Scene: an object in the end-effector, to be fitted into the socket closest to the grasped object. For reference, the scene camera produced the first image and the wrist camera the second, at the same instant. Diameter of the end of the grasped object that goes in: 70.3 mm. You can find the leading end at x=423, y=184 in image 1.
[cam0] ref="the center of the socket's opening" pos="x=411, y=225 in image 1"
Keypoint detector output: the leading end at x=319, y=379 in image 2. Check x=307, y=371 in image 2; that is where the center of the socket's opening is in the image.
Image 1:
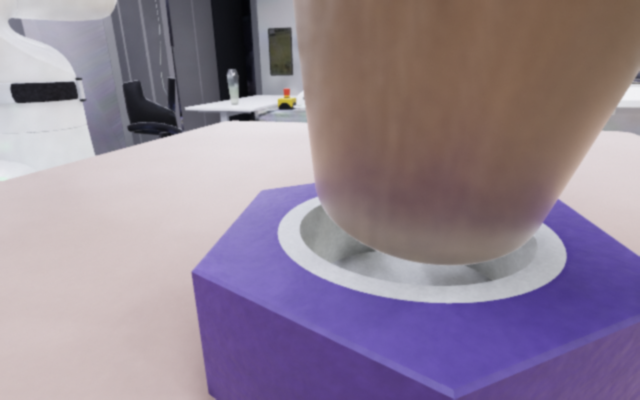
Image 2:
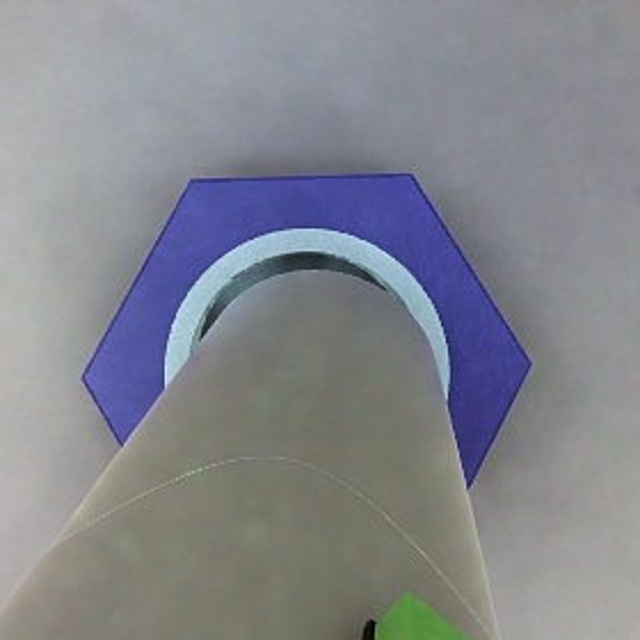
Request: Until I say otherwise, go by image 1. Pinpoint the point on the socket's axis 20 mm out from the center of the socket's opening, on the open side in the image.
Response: x=415, y=164
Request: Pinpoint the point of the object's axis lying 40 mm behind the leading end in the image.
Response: x=449, y=54
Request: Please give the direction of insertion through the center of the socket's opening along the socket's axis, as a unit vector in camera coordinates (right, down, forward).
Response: [0.01, 0.94, 0.33]
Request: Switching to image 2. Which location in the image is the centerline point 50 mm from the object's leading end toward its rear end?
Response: x=297, y=482
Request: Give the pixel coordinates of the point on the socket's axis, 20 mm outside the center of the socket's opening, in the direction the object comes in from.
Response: x=309, y=379
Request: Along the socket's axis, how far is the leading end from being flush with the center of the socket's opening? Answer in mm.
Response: 13 mm
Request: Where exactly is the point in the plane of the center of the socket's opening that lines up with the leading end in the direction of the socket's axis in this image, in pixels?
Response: x=317, y=373
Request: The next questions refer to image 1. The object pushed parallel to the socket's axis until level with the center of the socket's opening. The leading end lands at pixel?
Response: x=420, y=224
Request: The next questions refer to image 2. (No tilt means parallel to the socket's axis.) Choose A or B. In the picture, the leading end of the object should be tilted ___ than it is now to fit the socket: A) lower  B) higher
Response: A
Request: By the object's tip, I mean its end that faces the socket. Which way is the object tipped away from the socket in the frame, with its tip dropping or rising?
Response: rising
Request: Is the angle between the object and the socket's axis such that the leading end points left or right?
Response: Right
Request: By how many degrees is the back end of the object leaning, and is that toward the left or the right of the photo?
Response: 7.8°, toward the left.
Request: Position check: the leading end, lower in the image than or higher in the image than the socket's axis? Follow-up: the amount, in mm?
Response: Lower, 1 mm
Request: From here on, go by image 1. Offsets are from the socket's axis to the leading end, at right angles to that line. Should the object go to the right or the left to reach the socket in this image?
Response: The left
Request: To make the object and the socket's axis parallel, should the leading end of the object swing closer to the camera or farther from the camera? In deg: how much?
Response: Closer, 20.8°
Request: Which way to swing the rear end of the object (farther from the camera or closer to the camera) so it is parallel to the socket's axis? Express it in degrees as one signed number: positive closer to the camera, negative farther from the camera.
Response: -20.8
